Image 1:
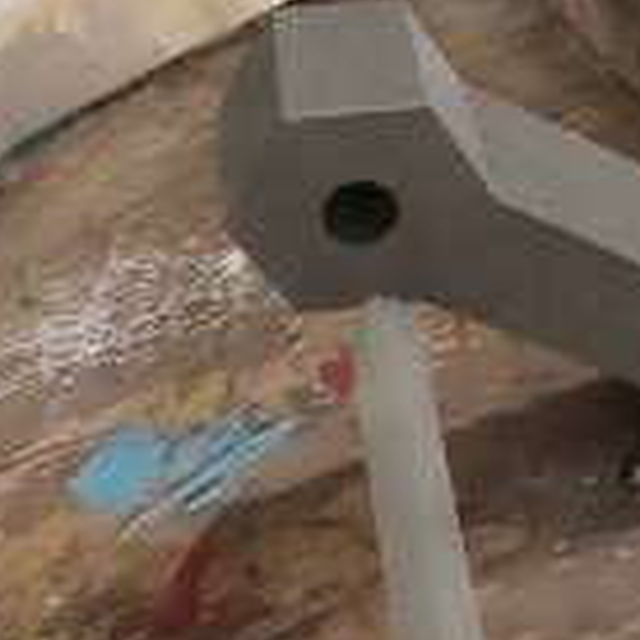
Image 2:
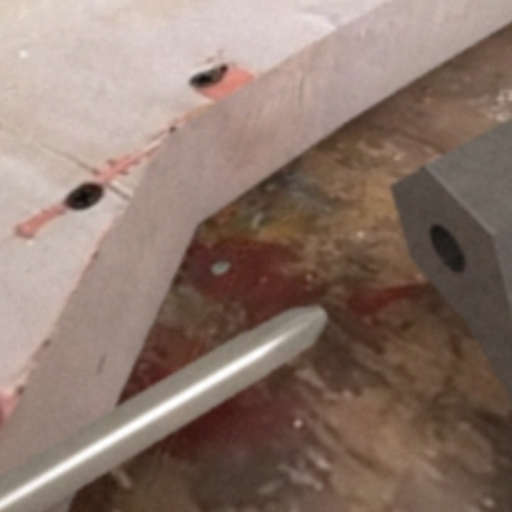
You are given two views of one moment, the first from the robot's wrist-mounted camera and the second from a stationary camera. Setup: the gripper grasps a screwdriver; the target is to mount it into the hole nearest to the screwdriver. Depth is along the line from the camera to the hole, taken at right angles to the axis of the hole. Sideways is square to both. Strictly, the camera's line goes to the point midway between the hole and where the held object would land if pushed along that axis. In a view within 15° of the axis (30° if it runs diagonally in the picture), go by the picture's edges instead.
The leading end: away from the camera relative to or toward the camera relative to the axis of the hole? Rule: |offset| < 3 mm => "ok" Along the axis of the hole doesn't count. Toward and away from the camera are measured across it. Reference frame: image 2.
ok
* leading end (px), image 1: (379, 304)
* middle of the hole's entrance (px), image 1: (360, 213)
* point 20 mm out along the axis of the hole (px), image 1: (378, 323)
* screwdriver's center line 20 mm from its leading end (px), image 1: (403, 444)
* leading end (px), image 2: (324, 312)
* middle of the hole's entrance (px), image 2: (447, 248)
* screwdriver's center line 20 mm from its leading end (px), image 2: (188, 393)
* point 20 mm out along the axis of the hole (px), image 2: (329, 319)
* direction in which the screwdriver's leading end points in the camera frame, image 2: [0.85, -0.42, 0.31]
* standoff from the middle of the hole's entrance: 20.8 mm
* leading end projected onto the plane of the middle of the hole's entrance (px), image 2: (449, 238)
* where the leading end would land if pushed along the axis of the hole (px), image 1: (359, 191)
